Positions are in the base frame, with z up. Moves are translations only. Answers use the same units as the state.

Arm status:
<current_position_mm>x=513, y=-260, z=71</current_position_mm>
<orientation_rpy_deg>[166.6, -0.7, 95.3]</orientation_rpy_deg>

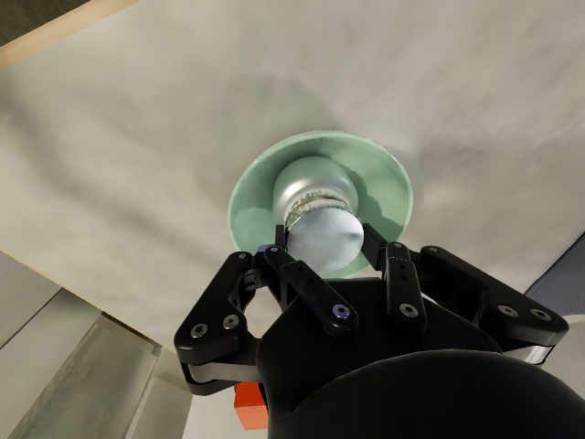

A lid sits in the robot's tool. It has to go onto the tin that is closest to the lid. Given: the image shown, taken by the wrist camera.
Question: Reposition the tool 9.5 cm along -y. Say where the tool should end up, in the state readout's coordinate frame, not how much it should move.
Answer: x=513, y=-355, z=71
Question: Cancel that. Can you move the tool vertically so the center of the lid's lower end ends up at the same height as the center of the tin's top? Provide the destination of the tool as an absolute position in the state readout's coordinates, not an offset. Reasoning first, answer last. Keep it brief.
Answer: Now at x=513, y=-260, z=71
Move by x=0, y=0, z=-6
x: 513 + 0 = 513
y: -260 + 0 = -260
z: 71 - 6 = 65
Answer: x=513, y=-260, z=65
